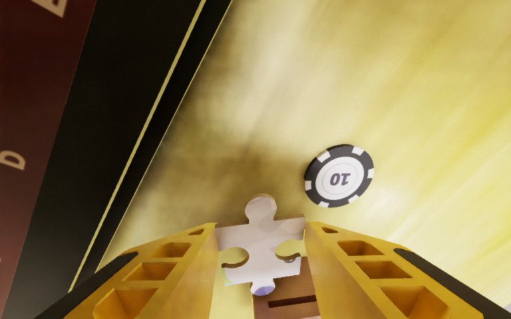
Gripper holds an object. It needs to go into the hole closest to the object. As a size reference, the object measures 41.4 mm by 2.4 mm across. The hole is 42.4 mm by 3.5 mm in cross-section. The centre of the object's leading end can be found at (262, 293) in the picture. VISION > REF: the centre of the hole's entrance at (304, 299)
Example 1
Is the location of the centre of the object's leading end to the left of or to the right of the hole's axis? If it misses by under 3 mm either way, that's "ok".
left
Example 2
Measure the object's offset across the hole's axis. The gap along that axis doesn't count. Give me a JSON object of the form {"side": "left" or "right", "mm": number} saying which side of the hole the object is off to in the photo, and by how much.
{"side": "left", "mm": 24.1}
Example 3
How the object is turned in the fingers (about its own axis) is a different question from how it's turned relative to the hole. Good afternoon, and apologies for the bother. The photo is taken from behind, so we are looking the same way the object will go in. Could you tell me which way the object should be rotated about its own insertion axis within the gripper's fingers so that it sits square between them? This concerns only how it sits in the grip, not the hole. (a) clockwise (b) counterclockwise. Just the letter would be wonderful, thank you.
a
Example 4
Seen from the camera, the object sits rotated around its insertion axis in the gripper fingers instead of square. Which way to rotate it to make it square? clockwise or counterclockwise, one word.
clockwise
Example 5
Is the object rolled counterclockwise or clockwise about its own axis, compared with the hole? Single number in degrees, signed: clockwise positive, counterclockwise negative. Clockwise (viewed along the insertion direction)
-1
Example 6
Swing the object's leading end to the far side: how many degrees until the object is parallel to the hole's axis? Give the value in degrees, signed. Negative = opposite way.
-1
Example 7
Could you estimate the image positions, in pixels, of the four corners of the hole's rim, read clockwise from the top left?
(267, 301), (338, 291), (341, 297), (268, 308)
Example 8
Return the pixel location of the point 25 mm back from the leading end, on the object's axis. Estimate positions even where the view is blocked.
(262, 265)
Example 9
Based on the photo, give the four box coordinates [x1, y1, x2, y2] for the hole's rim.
[267, 291, 341, 308]
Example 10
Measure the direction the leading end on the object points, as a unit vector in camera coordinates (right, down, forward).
[0.03, 0.89, 0.45]
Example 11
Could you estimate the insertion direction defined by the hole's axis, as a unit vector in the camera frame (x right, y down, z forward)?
[0.03, 0.90, 0.43]
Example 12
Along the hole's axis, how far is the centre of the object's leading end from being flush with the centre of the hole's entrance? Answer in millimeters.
2.8 mm
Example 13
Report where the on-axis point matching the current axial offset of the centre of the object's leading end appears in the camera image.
(304, 296)
